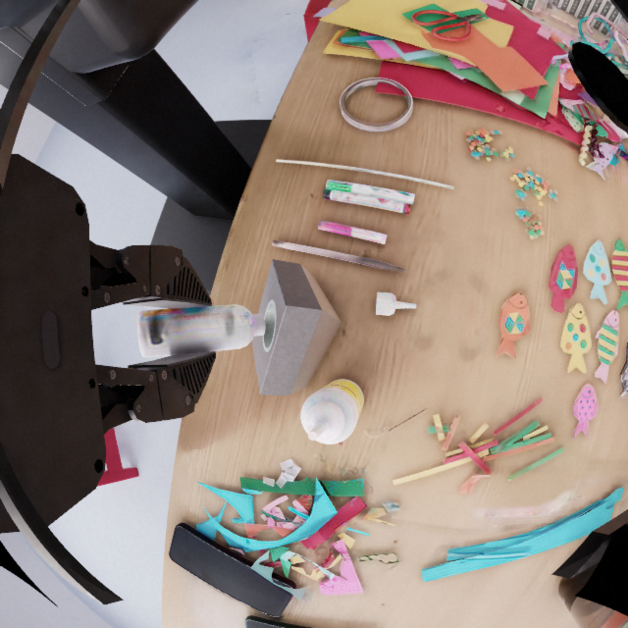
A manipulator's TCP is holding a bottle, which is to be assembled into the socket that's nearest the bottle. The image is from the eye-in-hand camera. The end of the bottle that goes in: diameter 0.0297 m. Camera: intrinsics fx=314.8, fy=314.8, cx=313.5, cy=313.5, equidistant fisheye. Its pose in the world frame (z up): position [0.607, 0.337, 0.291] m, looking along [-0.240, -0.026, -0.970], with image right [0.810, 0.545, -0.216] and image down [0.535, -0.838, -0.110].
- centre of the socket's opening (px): (268, 325)
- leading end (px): (261, 324)
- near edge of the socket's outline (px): (274, 326)
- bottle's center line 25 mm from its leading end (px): (228, 327)
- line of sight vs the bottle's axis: 72°
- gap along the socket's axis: 5.7 mm
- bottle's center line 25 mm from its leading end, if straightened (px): (227, 320)
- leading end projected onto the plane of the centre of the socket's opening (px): (269, 325)

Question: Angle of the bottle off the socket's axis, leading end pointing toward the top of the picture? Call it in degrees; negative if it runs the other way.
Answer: 10

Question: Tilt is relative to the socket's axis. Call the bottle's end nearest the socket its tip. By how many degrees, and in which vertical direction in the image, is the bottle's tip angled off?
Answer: 10° up

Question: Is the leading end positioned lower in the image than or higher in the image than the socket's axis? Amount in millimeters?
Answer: 0.4 mm higher

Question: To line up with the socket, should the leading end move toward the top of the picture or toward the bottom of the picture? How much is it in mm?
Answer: 0.4 mm down

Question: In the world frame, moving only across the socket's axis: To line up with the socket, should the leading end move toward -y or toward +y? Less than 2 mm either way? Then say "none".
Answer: none

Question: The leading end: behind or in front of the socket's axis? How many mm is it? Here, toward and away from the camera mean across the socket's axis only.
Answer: Hard to tell from this view: somewhere between 9.0 mm in front and 4.0 mm behind. I'd look again from closer, or from another side.

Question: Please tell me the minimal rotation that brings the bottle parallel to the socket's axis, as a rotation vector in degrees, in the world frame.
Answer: [-3, -8, -9]

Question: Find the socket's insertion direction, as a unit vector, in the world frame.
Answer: [0.72, 0.40, -0.57]

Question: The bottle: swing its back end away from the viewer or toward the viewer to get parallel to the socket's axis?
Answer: away

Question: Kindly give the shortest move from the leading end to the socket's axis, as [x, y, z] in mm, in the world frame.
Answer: [-0.7, -0.8, -1.4]
